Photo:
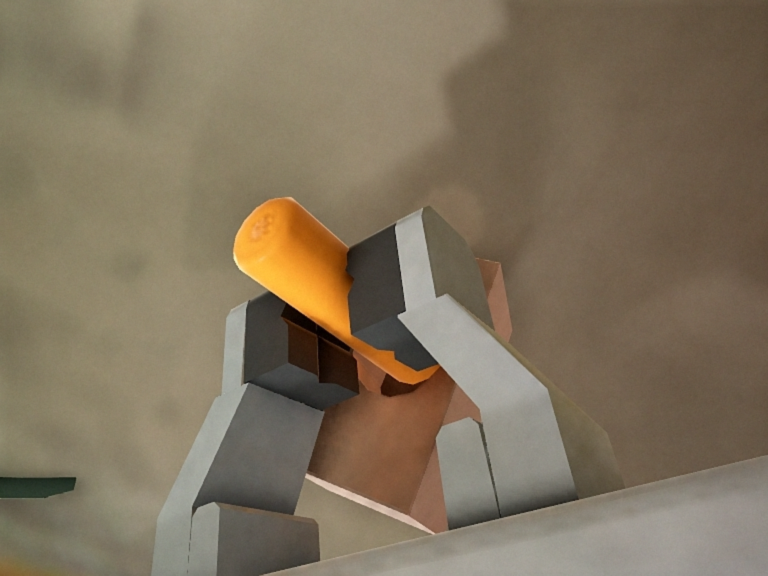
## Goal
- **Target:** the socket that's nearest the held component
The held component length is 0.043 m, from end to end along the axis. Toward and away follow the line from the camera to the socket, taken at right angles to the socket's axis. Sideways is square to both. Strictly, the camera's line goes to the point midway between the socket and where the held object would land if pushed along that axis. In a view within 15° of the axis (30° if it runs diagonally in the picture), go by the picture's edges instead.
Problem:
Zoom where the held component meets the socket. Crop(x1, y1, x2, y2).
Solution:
crop(180, 160, 520, 500)
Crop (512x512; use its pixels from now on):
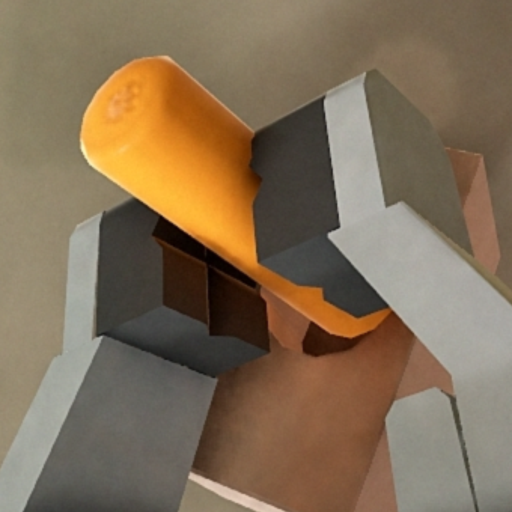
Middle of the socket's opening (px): (324, 291)
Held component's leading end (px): (364, 294)
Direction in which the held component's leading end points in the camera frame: [0.58, 0.50, 0.64]
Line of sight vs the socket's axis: 27 degrees
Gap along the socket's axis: 3 mm
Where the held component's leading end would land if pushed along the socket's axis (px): (368, 302)
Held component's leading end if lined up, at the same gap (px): (319, 283)
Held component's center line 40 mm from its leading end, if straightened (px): (270, 121)

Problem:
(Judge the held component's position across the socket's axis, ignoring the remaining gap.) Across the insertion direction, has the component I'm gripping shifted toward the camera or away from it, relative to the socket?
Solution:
It has shifted toward the camera.

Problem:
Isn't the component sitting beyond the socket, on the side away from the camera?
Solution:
No

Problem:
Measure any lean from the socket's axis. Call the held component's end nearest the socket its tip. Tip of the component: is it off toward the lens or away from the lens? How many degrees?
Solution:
Toward the lens, 16°

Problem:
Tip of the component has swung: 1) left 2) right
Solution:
2

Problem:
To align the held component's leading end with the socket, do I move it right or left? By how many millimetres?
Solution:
Left, 4 mm
